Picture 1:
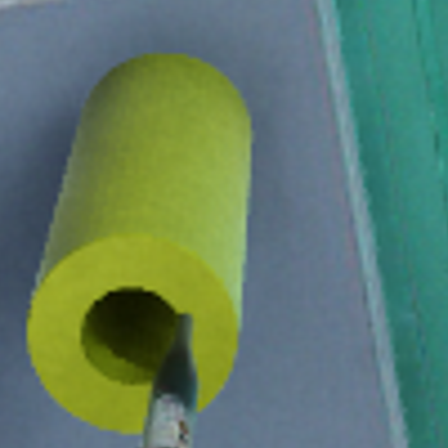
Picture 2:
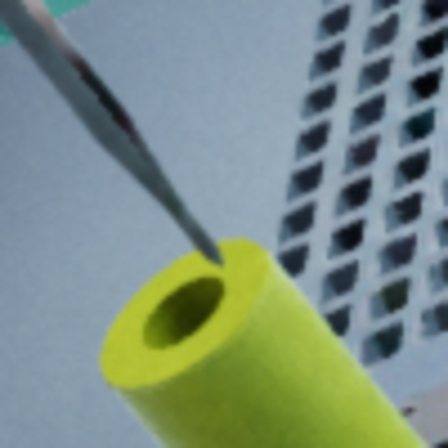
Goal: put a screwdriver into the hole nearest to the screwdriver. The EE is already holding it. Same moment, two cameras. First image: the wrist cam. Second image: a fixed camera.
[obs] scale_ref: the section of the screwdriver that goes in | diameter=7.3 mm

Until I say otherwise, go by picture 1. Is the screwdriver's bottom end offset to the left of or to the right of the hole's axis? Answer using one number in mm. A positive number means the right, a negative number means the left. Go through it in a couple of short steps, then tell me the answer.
Leading end at [185, 315], hole at [132, 336]
Gap along the axis ≈ 1.5 mm
Pushed straight in, it lands at [186, 308]
Its miss has a component of 50.0 px to the right
Scale that way ≈ 13.04 px/mm
Offset = 50.0 / 13.04 = 3.8 mm
=> 3.8
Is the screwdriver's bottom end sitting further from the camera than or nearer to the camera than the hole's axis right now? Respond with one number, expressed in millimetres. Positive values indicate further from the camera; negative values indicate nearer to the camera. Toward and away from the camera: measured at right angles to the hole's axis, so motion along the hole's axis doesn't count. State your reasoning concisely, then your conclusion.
Picture 1: leading end at [185, 315], hole at [132, 336]
Picture 2: leading end at [221, 265], hole at [183, 312]
Let g be the gap along the axis, d the offset away from picture 1's camera, and s the offset to the right in picture 1
s ≈ 3.8 mm
In picture 1 it looks -2.2 mm out along the axis: 0.37 g + 0.93 d - 0.02 s = -2.2
In picture 2 it looks 0.9 mm out along the axis: 0.89 g - 0.31 d - 0.34 s = 0.9
Solving: g = 1.5 mm, d = -2.9 mm
=> -2.9
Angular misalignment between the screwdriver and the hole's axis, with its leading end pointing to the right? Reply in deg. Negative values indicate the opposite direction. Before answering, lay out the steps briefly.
Leading end at [185, 315]
20 mm back along its center line: [171, 410]
If it were straight, that would be at [173, 420]
The difference has a component of 3.2 px to the left
At about 14.47 px/mm, that's 3.2 / 14.47 = 0.2 mm
Its rear end leans asin(0.2 / 20) = 1° that way, so its leading end points to the right
=> 1
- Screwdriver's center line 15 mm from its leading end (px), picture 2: [113, 127]
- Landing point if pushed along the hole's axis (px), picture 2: [232, 278]
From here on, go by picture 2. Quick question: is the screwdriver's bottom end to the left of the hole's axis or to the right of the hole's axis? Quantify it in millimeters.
4.7 mm right
